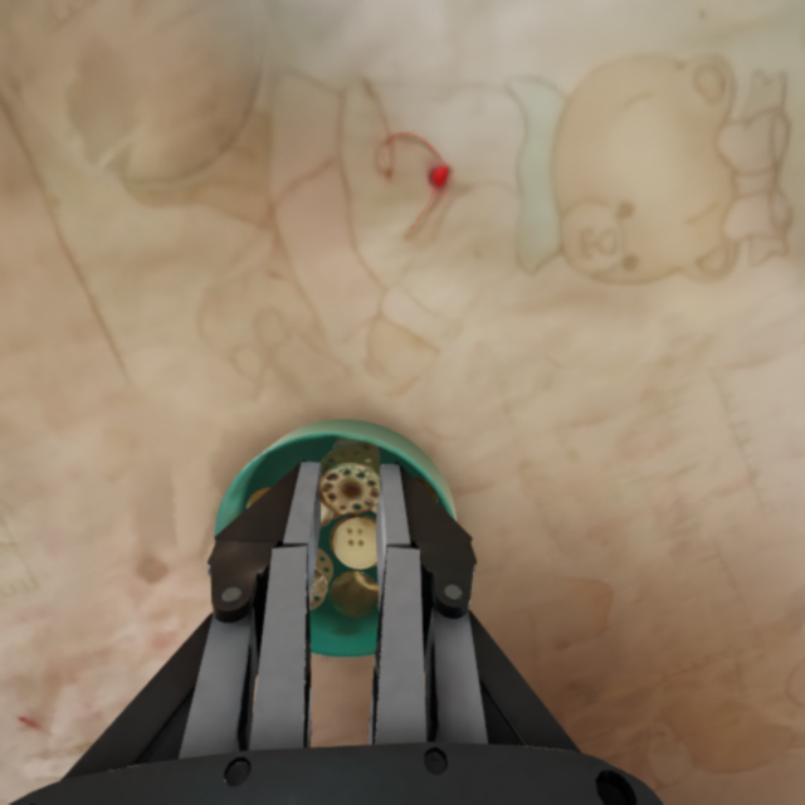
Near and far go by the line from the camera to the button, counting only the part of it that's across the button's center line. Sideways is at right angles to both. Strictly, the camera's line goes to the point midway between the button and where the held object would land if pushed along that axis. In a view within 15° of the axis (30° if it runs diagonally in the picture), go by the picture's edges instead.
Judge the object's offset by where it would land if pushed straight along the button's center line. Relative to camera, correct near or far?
Near
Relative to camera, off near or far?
Far
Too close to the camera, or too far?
Too far.
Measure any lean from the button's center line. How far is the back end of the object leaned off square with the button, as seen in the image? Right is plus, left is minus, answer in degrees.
12.5°
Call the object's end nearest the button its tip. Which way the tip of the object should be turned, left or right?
It should be turned to the right.
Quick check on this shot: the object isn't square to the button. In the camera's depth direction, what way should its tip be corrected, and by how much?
Away from the camera, 9.1°
